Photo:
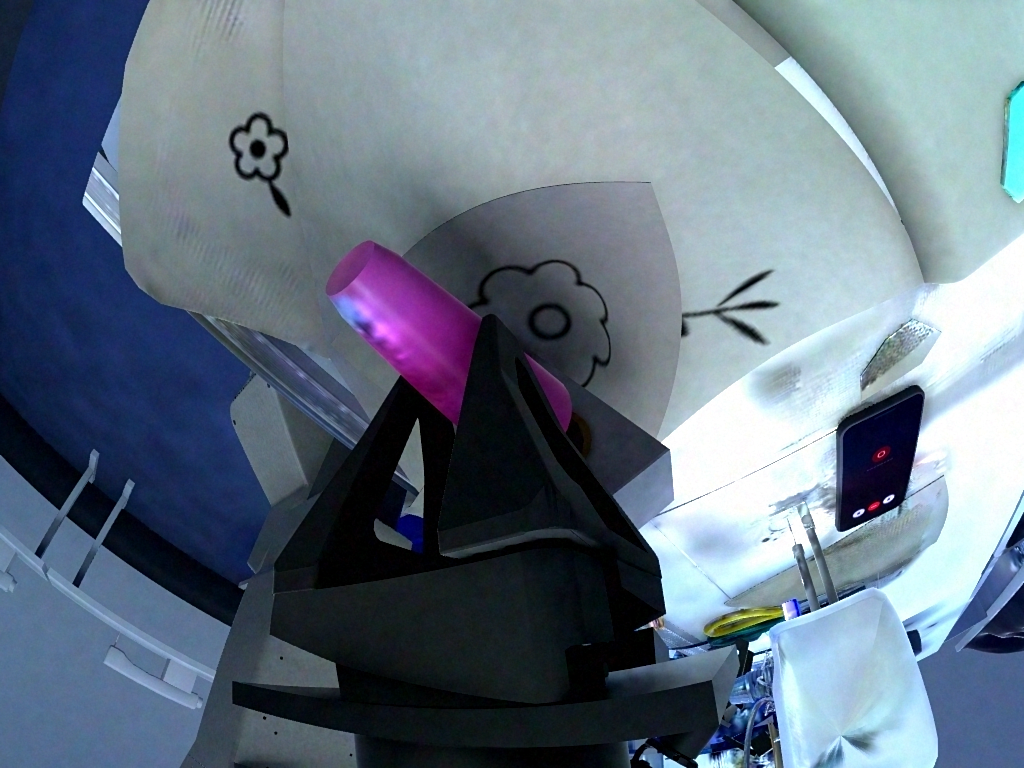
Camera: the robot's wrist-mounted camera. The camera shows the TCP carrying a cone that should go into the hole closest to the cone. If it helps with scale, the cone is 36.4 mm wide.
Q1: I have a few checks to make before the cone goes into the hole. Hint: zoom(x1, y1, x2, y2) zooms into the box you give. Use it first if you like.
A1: zoom(280, 120, 800, 640)
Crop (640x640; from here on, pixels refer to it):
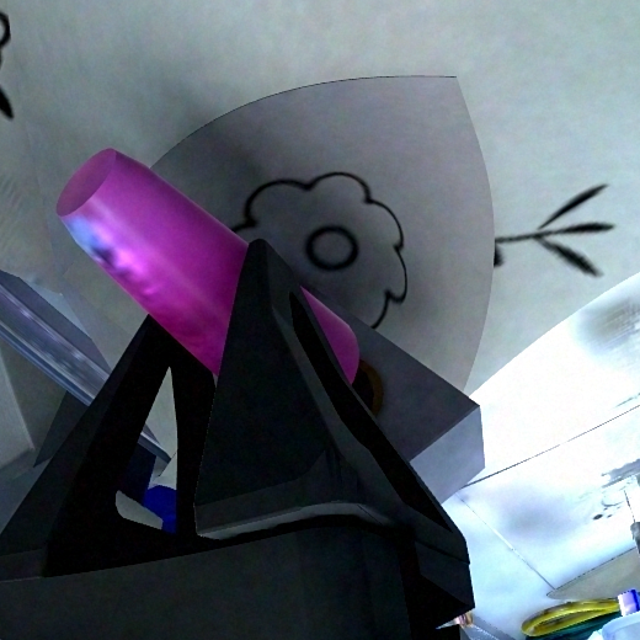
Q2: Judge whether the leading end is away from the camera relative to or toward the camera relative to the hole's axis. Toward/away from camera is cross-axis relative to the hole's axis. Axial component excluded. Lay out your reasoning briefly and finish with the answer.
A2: Leading end at (302, 367), hole at (314, 402)
Gap along the axis ≈ 18.0 mm
Pushed straight in, it lands at (318, 408)
Its miss has a component of 6.9 px toward the camera
Scale that way ≈ 2.24 px/mm
Offset = 6.9 / 2.24 = 3.1 mm
Final answer: toward
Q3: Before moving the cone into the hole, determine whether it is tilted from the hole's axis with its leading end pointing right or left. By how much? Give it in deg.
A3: 17° right
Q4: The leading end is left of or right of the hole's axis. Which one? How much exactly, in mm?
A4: 0.6 mm right
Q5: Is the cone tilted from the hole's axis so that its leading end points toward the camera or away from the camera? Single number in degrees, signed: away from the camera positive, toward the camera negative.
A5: +11
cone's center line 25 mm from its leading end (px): (253, 326)
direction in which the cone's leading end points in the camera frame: [0.52, 0.48, 0.70]
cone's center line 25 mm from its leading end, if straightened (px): (274, 301)
